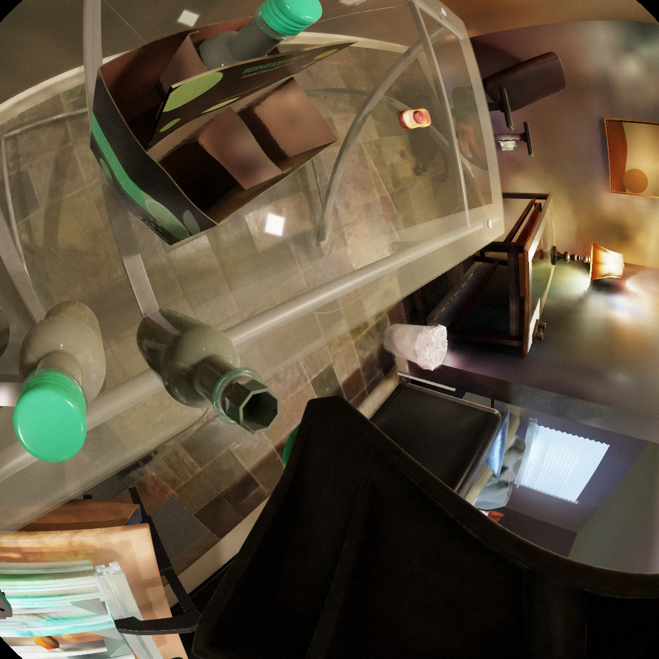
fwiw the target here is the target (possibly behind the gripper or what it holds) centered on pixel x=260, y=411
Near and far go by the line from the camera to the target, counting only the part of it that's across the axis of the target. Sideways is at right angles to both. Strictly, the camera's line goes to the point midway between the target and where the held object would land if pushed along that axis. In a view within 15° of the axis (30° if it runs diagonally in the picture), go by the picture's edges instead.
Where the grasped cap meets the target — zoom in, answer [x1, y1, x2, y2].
[220, 350, 390, 520]
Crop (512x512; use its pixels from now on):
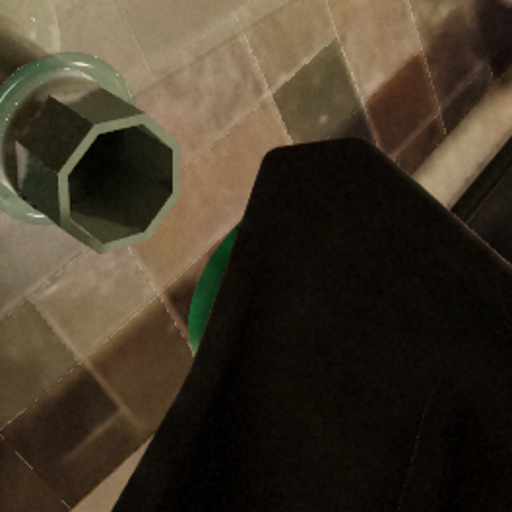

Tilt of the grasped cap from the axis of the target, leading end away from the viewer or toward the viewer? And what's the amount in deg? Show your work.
Leading end at [276, 290]
10 mm back along its center line: [336, 329]
If it were straight, that would be at [335, 327]
The difference has a component of 1.2 px away from the viewer
At about 5.24 px/mm, that's 1.2 / 5.24 = 0.2 mm
Its tail end leans asin(0.2 / 10) = 1° that way, so its leading end points toward the viewer
Answer: Toward, 1°

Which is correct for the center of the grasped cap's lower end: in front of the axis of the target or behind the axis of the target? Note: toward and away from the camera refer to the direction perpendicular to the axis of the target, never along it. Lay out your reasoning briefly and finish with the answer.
Leading end at [276, 290], target at [122, 185]
Gap along the axis ≈ 26.2 mm
Pushed straight on, it lands at [150, 207]
Its miss has a component of 36.0 px away from the viewer
Scale that way ≈ 5.71 px/mm
Offset = 36.0 / 5.71 = 6.3 mm
Answer: Behind

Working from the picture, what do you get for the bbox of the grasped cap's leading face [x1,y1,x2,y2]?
[186, 189, 353, 383]

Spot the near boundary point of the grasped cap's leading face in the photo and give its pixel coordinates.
[213, 249]

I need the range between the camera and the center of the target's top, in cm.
12.5 cm

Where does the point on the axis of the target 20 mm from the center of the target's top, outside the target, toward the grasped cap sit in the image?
[213, 246]

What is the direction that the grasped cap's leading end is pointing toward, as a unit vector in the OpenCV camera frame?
[-0.69, -0.19, 0.70]
